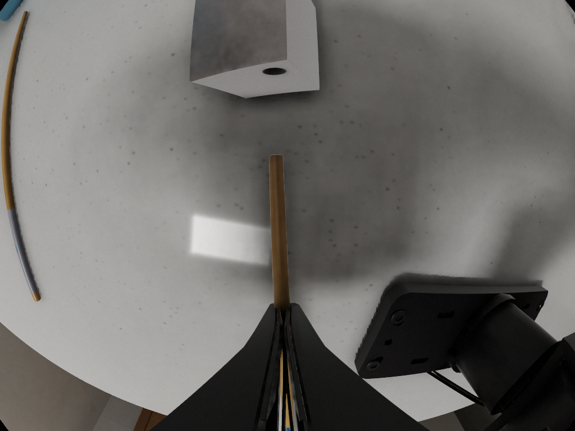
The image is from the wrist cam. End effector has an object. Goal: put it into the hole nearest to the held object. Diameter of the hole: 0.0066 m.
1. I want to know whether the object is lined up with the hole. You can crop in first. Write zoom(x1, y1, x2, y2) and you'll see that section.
zoom(200, 0, 440, 240)
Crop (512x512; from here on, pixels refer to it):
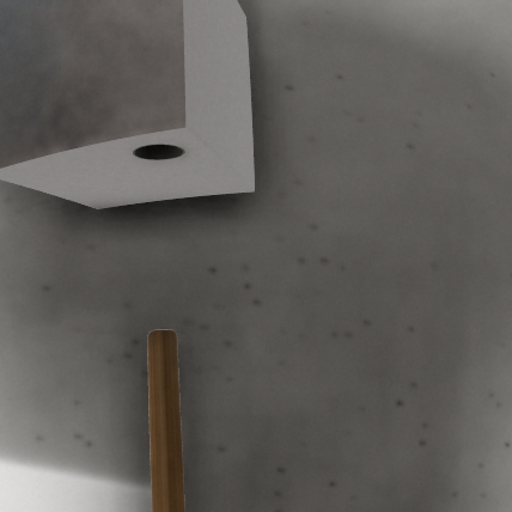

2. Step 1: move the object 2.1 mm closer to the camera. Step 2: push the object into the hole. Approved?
Not yet. Swing the object's back end 2 deg closer to the camera, pivoting on its leading end. Then make that move, and push it straight in.

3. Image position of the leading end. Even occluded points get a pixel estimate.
(162, 329)

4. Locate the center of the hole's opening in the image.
(158, 152)

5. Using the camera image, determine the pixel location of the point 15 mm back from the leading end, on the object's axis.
(165, 432)

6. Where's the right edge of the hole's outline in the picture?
(182, 152)

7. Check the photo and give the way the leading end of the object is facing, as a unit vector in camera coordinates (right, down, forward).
[-0.02, -0.95, -0.30]

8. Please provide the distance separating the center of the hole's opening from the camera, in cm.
7.5 cm

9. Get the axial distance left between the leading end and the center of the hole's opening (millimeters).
25.3

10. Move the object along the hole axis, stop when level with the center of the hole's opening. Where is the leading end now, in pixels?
(158, 156)

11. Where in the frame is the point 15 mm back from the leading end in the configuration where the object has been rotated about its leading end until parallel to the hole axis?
(164, 433)

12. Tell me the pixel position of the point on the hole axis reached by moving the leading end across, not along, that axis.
(162, 329)
